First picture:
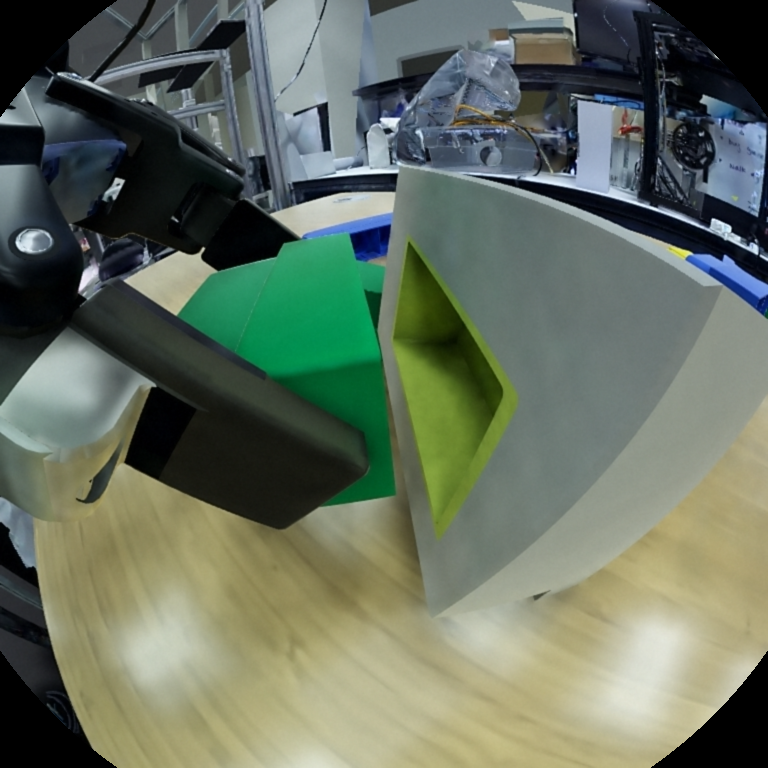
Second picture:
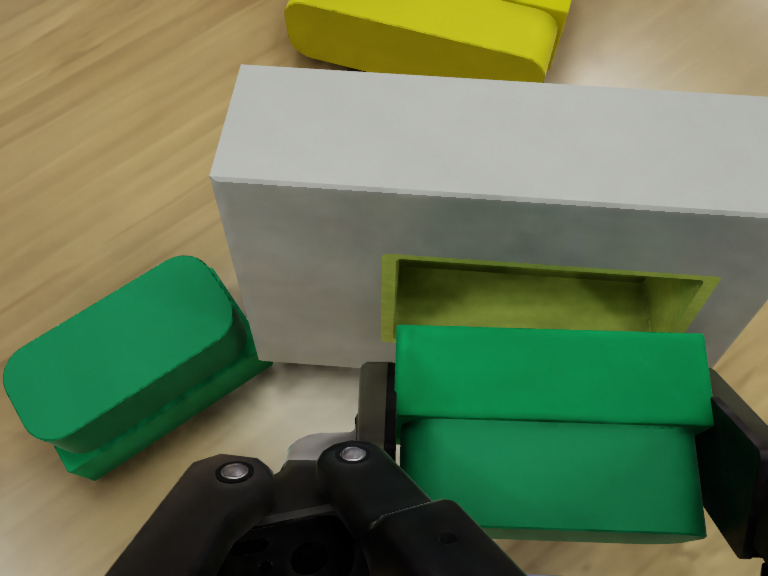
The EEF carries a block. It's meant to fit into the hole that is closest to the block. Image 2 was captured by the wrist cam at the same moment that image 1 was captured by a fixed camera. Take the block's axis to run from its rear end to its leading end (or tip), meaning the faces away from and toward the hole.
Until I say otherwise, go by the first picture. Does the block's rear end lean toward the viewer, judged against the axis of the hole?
no

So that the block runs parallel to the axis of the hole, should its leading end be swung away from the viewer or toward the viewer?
away

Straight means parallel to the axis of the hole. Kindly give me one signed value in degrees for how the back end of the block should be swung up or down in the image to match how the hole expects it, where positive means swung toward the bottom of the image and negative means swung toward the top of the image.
-11°

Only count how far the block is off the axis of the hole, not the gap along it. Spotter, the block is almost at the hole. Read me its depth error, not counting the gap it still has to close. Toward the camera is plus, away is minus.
+2 mm

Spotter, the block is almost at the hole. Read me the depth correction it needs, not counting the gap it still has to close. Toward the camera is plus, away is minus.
-2 mm

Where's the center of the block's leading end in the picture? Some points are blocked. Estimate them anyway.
(366, 332)

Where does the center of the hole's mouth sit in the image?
(422, 353)

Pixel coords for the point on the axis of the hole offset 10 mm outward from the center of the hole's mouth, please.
(379, 351)

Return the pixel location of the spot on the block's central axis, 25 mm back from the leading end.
(256, 351)

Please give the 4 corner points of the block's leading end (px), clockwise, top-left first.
(348, 231), (381, 355), (396, 497), (361, 324)

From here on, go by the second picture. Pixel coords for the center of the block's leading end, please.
(536, 351)

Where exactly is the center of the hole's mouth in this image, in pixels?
(534, 312)

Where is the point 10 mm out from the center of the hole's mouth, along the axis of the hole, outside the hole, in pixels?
(536, 349)

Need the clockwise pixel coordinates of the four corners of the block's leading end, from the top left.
(396, 323), (705, 333), (655, 375), (395, 367)

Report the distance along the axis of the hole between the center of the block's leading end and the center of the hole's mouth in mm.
13 mm

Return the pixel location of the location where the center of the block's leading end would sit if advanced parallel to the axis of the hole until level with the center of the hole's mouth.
(534, 302)

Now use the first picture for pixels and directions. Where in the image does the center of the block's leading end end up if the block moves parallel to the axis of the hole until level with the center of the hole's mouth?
(424, 335)
